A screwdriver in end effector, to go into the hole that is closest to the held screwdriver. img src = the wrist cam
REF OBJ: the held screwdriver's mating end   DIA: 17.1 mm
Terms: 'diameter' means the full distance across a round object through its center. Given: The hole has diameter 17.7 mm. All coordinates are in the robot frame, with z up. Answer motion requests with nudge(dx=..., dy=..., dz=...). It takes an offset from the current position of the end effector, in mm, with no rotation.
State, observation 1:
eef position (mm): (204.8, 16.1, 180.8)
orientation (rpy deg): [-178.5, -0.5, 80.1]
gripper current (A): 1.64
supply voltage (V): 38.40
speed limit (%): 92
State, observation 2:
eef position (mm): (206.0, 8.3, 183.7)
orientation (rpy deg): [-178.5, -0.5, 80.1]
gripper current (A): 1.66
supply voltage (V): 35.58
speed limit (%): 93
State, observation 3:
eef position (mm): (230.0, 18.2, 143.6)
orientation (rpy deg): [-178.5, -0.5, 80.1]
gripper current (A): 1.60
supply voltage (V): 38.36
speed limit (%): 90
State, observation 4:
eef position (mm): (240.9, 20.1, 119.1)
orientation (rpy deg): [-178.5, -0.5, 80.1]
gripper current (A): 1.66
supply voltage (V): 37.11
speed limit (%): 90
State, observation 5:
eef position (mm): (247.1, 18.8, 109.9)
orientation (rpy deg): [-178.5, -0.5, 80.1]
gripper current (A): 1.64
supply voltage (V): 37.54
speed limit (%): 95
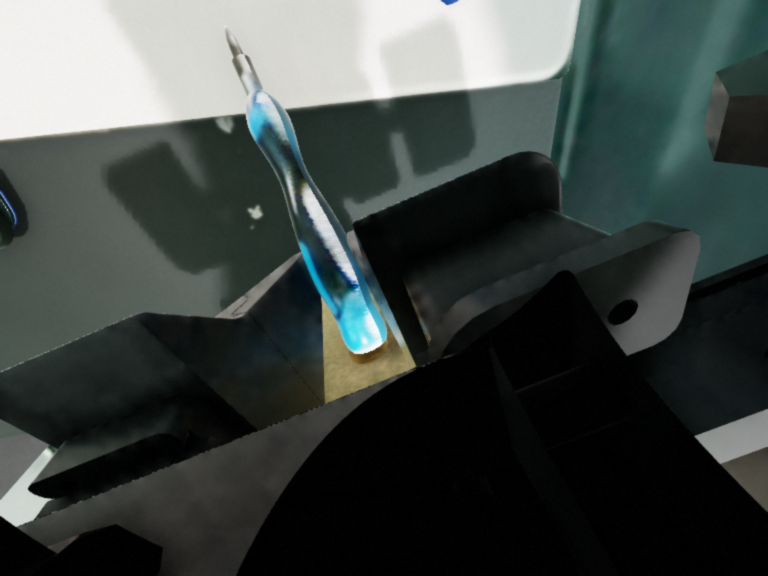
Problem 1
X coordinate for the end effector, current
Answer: 247.1 mm
